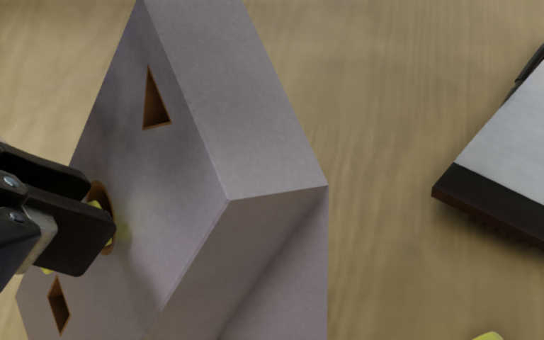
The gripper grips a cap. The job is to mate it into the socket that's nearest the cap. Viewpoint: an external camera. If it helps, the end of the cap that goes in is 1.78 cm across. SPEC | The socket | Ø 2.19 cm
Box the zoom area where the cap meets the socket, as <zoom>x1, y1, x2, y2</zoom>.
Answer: <zoom>60, 140, 200, 280</zoom>
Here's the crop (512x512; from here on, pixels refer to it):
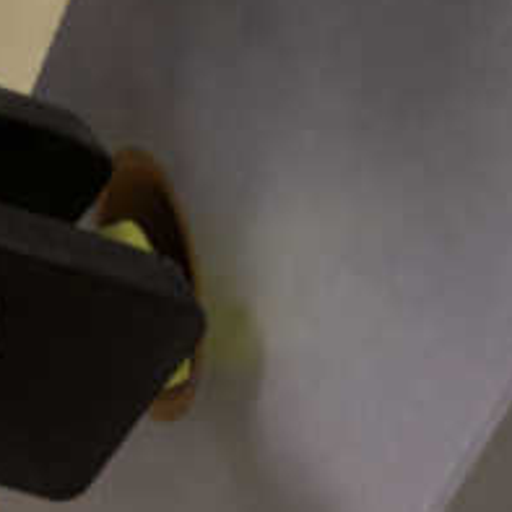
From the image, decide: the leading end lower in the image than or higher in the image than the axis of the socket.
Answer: lower
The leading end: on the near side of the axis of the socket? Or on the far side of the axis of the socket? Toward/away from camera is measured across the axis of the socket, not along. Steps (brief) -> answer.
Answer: Leading end at [155, 300], socket at [147, 285]
Gap along the axis ≈ 4.3 mm
Pushed straight in, it lands at [201, 293]
Its miss has a component of 51.9 px to the near side
Scale that way ≈ 4.22 px/mm
Offset = 51.9 / 4.22 = 12.3 mm
Final answer: near side
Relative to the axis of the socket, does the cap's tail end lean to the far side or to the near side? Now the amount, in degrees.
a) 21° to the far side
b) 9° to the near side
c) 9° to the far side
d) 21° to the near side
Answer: c
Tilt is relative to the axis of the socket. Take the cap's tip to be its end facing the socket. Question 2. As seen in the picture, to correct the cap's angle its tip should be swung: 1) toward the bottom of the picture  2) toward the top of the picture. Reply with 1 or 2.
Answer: 1
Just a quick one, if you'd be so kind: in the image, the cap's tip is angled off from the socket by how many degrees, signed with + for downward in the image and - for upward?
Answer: -12°
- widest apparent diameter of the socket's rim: 244 px
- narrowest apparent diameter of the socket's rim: 90 px
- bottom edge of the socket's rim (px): [166, 406]
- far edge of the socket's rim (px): [104, 292]
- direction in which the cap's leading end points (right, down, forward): [0.87, -0.33, 0.36]
